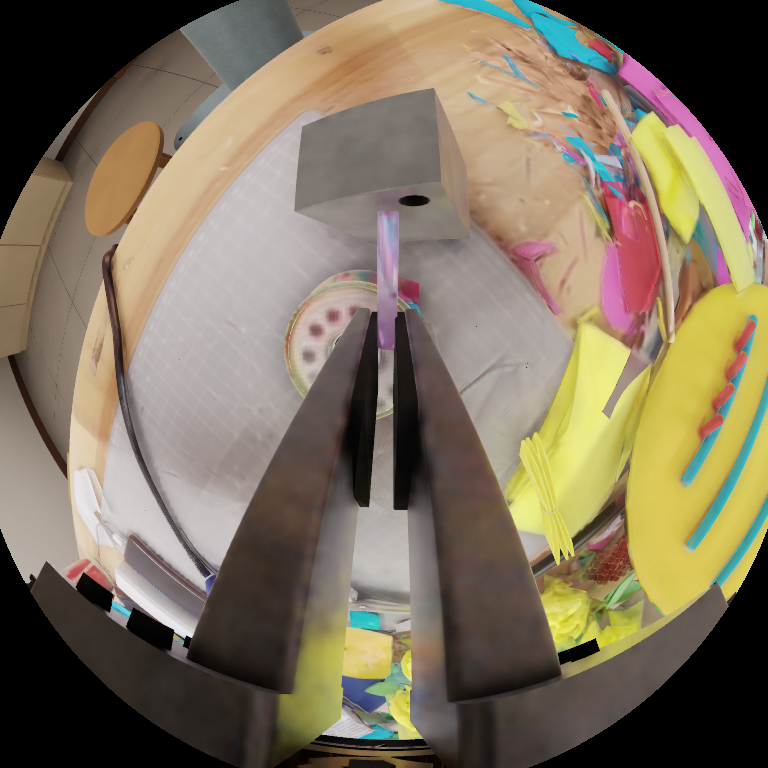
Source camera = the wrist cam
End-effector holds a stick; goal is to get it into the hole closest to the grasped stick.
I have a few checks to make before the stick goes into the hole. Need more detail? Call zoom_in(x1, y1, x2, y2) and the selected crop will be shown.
zoom_in(310, 130, 480, 300)
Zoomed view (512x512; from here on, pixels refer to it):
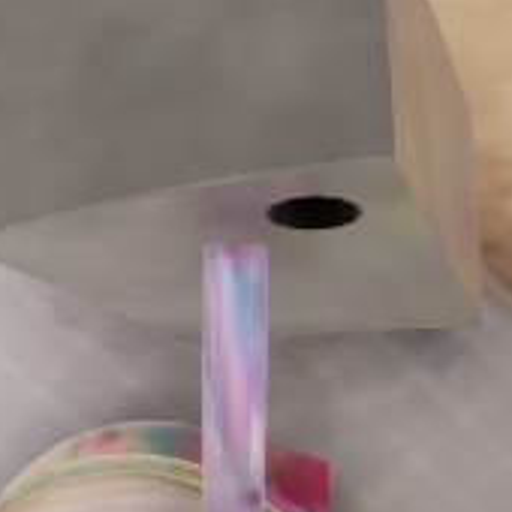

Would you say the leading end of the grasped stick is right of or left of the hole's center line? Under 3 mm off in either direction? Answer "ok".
left

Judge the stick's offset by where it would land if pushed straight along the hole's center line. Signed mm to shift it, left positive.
-7.1 mm

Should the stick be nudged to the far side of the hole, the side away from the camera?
No

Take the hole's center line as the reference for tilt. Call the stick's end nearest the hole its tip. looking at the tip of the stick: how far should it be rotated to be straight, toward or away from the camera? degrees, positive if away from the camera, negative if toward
+13.7°
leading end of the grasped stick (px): (235, 245)
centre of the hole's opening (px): (313, 213)
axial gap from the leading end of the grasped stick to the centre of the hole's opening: 2.6 mm
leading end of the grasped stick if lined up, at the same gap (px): (314, 238)
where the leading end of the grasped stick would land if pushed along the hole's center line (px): (235, 221)
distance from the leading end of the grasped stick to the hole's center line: 7.3 mm
